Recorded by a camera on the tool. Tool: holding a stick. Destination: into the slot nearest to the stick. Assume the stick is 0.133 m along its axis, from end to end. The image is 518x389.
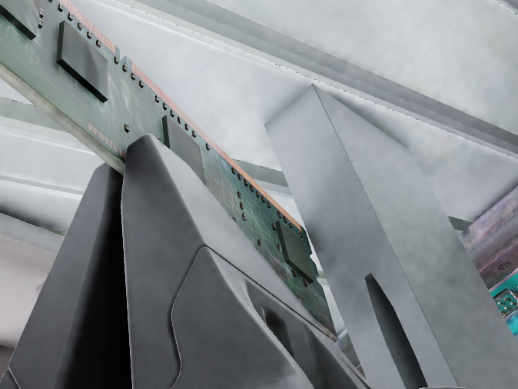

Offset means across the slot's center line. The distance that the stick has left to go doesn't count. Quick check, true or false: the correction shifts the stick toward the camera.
True
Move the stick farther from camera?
No
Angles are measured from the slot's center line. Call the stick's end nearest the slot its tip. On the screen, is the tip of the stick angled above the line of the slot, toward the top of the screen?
No
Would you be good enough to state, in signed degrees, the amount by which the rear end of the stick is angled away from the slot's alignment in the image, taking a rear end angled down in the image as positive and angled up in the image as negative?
-15°
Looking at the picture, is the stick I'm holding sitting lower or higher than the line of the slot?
higher
